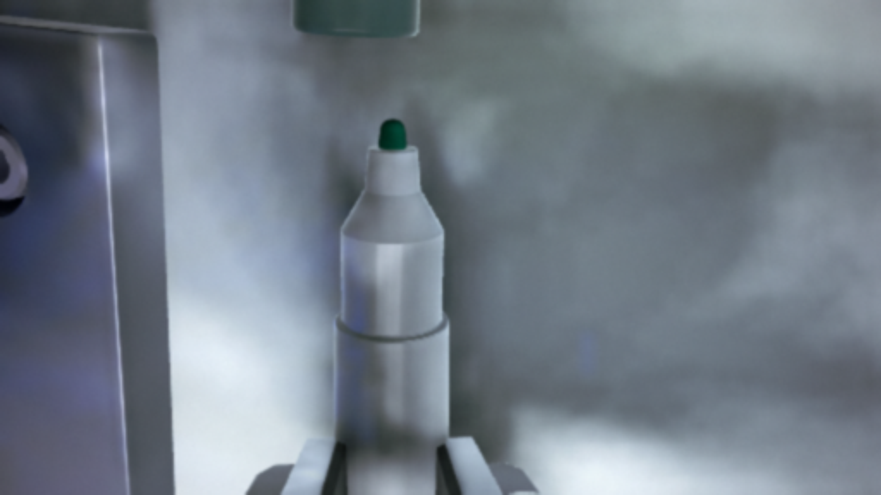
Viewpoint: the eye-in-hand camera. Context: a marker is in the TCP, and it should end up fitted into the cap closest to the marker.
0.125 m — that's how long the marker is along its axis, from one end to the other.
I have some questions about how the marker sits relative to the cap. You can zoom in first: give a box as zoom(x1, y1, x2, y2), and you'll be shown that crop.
zoom(240, 0, 620, 380)
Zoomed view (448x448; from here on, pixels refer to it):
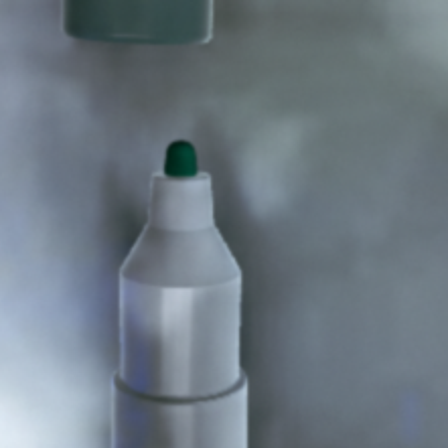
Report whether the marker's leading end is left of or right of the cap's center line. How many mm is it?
right, 5 mm
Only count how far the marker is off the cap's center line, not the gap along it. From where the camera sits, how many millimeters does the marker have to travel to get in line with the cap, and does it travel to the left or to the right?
5 mm, to the left
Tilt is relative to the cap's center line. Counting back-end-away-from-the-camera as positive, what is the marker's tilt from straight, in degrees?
-2.7 degrees
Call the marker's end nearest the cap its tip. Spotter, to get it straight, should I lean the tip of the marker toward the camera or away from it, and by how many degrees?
Toward the camera, 2.7°
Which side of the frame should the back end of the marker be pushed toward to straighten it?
Left
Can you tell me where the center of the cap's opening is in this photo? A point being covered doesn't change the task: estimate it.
[136, 37]
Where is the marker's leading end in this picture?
[181, 140]
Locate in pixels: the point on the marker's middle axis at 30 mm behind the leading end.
[179, 375]
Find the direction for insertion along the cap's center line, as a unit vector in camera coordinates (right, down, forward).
[0.05, -0.94, -0.33]
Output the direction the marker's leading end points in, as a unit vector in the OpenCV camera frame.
[0.02, -0.96, -0.29]
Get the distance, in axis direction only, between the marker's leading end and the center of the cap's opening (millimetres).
12 mm
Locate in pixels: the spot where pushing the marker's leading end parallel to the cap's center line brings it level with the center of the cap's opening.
[184, 39]
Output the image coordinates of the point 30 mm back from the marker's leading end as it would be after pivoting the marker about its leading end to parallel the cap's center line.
[173, 370]
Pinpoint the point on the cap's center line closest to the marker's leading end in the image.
[135, 138]
